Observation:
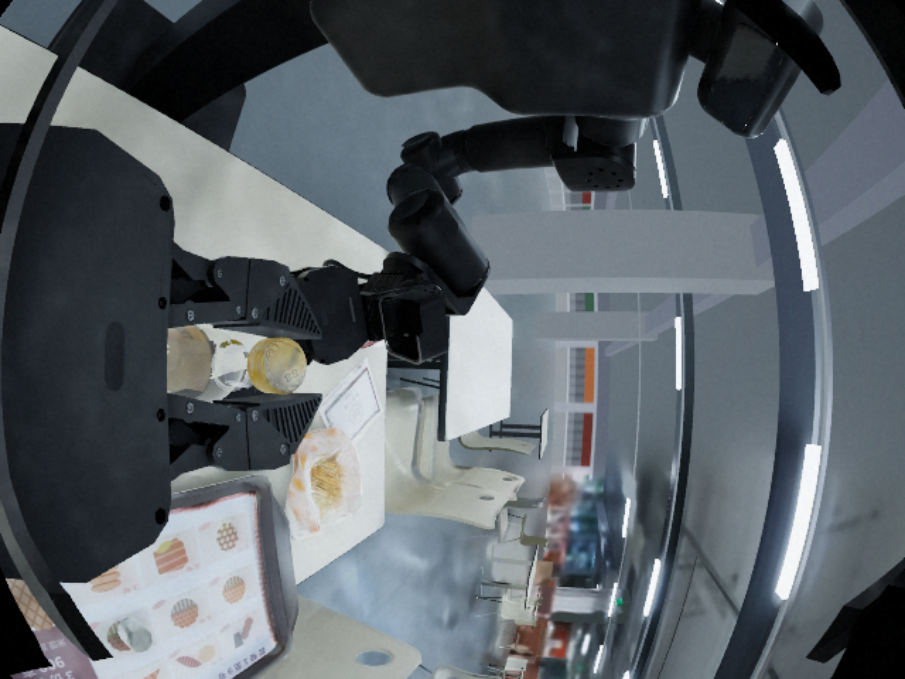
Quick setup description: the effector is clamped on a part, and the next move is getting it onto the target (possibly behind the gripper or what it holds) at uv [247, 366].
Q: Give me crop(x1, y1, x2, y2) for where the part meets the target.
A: crop(180, 270, 330, 420)
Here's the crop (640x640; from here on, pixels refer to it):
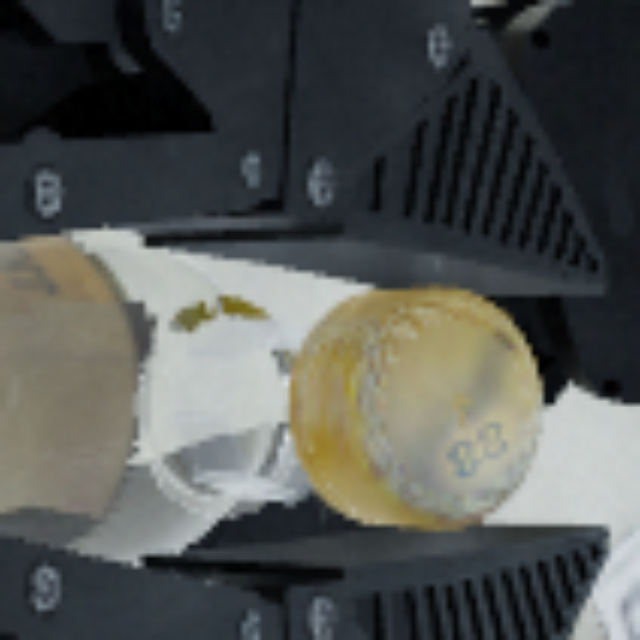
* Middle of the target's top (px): (290, 411)
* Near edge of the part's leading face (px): (285, 404)
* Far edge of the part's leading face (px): (475, 410)
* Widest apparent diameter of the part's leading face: 235 px
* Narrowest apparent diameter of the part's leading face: 189 px
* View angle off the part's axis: 33.2°
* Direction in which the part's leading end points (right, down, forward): [-0.87, 0.04, 0.49]
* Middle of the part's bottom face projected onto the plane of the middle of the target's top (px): (289, 404)
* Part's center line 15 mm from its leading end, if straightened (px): (466, 409)

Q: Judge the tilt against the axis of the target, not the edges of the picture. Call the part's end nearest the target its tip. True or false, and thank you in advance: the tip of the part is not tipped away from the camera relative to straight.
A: False

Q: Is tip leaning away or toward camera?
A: away

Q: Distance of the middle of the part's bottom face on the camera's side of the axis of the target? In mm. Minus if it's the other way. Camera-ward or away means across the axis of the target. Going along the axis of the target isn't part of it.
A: 0.1

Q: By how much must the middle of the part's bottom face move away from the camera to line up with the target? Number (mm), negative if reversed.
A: 0.1

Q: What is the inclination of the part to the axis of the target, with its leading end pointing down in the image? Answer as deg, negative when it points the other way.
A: 0.3

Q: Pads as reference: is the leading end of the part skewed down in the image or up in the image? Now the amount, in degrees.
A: Up, 0.6°
